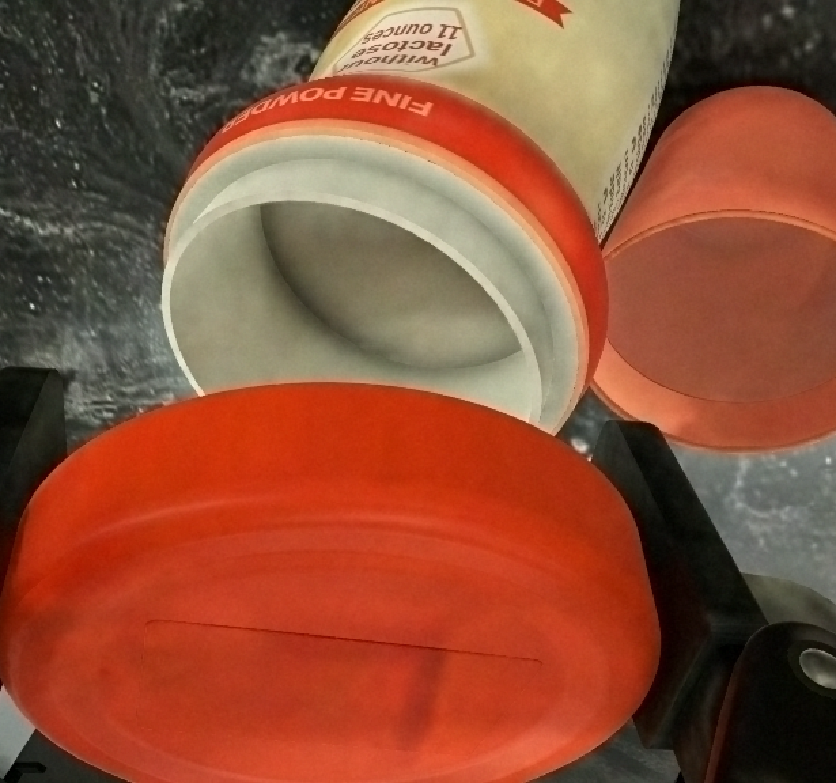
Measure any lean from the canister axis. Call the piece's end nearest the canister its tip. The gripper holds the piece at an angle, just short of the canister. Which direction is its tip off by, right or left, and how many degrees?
Left, 20 degrees
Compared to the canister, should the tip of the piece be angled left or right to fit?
Right.
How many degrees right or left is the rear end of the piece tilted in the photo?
20° right.
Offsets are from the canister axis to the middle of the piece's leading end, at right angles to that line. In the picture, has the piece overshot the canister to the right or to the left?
It has overshot to the right.
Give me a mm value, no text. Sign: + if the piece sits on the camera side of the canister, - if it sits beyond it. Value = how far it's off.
6.9
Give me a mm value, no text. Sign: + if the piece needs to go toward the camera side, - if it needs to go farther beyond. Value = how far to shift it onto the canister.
-6.9
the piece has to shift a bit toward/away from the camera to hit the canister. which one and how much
away, 6.9 mm
